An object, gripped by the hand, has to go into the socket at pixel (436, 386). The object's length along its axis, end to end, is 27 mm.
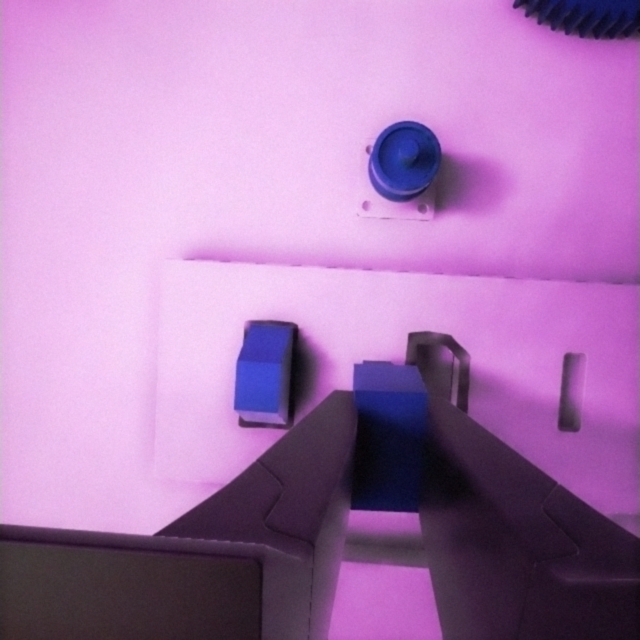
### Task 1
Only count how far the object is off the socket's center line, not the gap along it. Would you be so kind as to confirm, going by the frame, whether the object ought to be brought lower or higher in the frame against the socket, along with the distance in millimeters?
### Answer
Higher, 1.5 mm
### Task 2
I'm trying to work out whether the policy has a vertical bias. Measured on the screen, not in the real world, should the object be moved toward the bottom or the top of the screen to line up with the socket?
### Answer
Top
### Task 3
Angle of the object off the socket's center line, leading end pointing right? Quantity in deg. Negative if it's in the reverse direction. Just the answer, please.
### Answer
-1
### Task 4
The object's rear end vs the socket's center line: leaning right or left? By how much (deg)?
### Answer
1° right
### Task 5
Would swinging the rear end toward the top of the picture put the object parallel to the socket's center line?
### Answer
yes
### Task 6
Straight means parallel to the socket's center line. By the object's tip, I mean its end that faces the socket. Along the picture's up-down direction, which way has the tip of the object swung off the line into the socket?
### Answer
Upward
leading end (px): [379, 399]
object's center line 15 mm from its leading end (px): [384, 426]
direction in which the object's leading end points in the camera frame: [0.04, -0.20, 0.98]
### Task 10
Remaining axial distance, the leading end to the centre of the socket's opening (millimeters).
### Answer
Hard to tell when looking along the axis: probably 0 to 15 mm. A look from the side would settle it.
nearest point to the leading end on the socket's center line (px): [441, 393]
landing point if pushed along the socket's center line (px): [378, 392]
